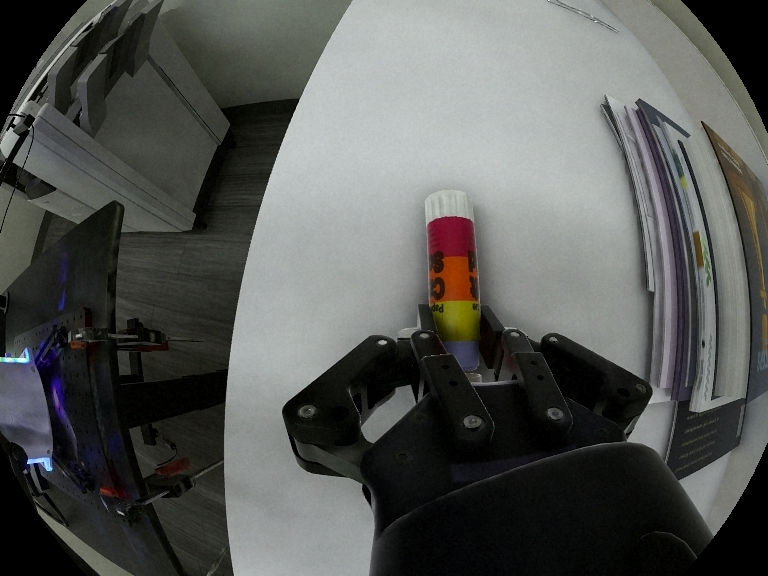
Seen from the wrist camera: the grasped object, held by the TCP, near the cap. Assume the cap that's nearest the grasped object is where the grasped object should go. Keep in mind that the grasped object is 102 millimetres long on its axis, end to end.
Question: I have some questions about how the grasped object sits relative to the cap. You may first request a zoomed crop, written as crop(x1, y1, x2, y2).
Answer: crop(390, 190, 600, 400)
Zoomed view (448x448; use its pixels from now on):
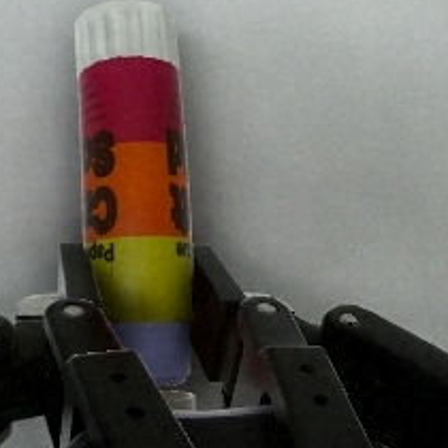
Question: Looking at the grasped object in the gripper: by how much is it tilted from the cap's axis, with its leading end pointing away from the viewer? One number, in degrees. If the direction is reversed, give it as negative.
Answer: 0
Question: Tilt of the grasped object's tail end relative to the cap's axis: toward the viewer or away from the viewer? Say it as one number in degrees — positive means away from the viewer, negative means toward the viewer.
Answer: 0
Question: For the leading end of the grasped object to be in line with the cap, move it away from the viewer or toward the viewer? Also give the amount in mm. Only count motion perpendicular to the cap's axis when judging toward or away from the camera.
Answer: Hard to tell from this view: somewhere between 14.0 mm toward and 6.0 mm away. I'd look again from closer, or from another side.
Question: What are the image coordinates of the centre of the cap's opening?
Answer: [139, 396]
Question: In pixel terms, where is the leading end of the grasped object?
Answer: [139, 383]
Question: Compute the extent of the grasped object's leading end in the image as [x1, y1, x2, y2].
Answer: [93, 378, 185, 388]
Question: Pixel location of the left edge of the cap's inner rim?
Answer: [87, 396]
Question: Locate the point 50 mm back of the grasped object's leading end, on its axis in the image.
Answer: [135, 195]
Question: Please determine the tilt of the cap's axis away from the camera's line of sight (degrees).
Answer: 83°
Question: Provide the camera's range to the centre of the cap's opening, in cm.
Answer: 16.1 cm
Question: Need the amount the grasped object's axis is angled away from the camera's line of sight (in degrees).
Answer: 84°
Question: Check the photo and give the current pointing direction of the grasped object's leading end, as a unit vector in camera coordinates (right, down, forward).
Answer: [-0.01, 0.98, -0.19]
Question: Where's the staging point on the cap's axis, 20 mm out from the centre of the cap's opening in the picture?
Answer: [139, 319]
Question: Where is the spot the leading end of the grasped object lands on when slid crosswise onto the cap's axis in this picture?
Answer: [139, 383]
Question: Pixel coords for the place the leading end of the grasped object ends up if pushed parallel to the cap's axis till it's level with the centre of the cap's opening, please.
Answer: [139, 395]
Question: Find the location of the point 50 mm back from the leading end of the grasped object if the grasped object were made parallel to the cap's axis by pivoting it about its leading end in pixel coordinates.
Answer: [136, 195]
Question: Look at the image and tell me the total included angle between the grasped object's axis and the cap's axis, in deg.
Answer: 0°
